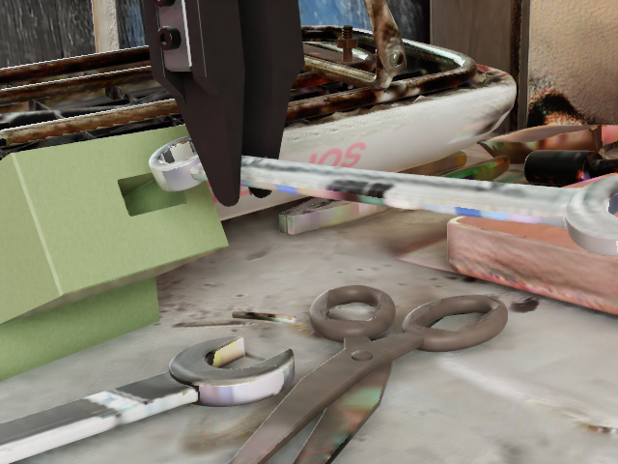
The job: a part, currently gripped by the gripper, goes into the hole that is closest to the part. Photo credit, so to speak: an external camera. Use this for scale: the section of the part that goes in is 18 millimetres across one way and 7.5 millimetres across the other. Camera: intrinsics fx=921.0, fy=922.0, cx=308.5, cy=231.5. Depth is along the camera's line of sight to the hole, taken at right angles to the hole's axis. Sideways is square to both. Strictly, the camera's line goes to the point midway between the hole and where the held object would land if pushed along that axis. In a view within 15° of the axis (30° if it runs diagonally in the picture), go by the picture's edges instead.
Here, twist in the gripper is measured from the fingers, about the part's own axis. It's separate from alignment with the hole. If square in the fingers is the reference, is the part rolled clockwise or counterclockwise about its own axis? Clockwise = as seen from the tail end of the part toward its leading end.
counterclockwise

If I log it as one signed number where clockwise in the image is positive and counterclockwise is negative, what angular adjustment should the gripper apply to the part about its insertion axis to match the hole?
23°

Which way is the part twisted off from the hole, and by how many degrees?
Counterclockwise, 23°

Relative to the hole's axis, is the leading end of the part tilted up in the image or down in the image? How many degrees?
up, 23°

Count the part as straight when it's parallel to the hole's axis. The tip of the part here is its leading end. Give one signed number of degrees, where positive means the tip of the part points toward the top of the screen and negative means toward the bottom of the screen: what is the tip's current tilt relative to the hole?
23
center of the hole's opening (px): (153, 191)
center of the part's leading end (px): (162, 160)
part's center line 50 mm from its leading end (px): (297, 175)
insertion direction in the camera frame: [-0.67, 0.27, 0.69]
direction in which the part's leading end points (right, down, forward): [-0.77, -0.12, 0.63]
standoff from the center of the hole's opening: 8.1 mm
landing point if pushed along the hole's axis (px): (146, 169)
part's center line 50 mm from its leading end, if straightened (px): (277, 93)
